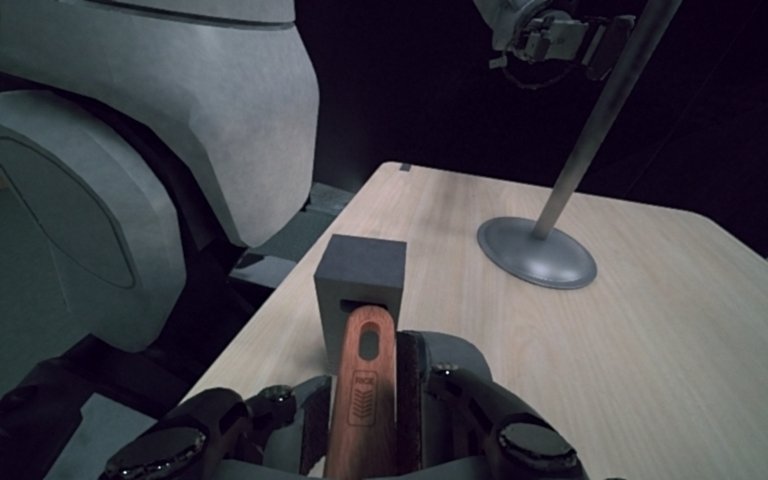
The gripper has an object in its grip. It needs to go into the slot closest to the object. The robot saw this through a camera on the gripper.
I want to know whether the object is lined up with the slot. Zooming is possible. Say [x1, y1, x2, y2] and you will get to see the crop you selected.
[230, 210, 500, 480]
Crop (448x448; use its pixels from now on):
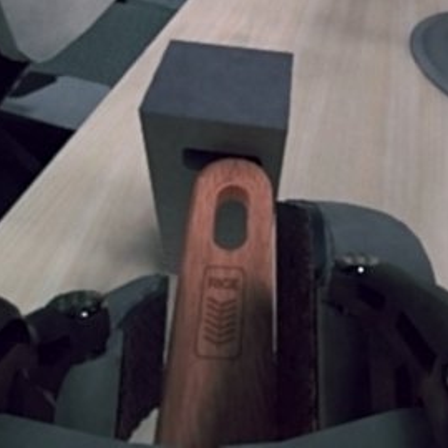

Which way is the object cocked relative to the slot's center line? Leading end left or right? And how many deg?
5 deg left

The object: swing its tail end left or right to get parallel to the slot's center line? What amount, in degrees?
5 deg left

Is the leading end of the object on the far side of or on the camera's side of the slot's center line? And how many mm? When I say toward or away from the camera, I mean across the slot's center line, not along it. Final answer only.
3.5 mm to the camera's side

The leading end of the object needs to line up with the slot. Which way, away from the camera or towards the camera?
Away
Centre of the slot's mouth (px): (221, 163)
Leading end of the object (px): (234, 164)
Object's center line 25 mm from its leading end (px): (229, 238)
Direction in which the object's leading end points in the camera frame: [0.02, -0.64, 0.77]
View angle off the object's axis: 55 deg
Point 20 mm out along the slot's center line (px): (209, 217)
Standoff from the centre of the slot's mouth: 1.9 mm
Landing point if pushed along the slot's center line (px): (235, 159)
